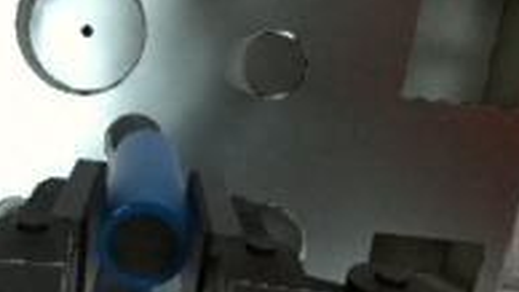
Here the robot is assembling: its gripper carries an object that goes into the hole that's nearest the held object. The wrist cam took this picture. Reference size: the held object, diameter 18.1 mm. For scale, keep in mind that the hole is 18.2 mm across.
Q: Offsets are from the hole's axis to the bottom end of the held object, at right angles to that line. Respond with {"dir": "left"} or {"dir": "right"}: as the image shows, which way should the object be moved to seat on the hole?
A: {"dir": "left"}
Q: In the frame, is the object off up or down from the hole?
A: down
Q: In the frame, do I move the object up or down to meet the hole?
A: up
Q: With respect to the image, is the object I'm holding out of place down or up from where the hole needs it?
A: down
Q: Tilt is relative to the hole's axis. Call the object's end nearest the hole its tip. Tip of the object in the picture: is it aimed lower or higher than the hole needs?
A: higher
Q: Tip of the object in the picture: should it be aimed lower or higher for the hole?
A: lower
